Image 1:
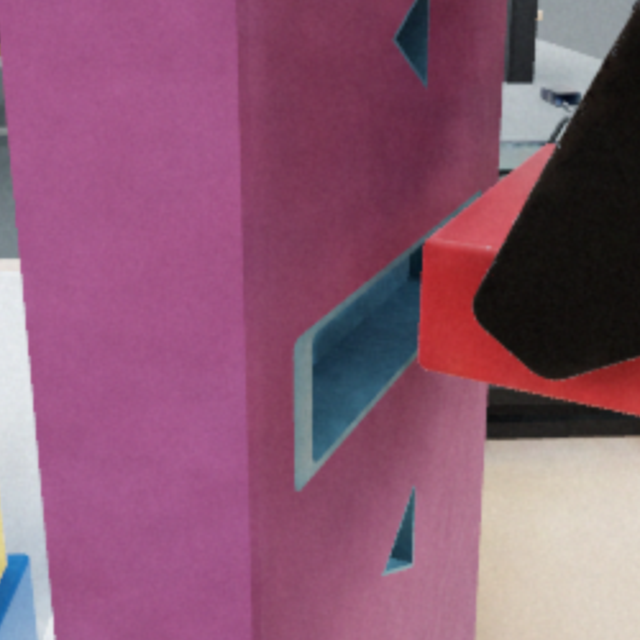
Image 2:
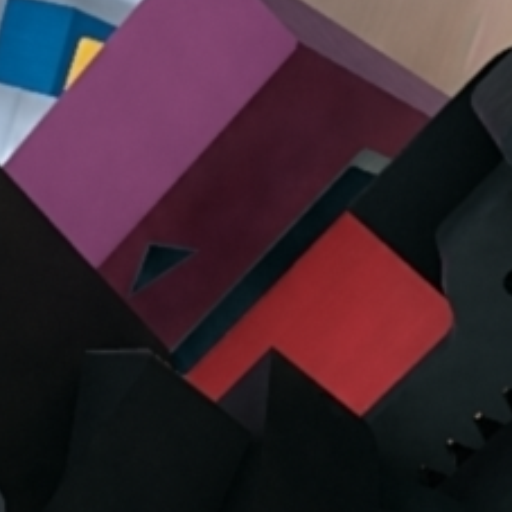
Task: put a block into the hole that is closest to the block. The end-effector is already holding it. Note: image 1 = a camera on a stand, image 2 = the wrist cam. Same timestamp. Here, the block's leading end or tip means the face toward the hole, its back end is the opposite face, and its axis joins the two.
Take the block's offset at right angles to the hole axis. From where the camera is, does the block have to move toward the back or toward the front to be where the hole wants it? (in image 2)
back
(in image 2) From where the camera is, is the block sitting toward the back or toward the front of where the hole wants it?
front
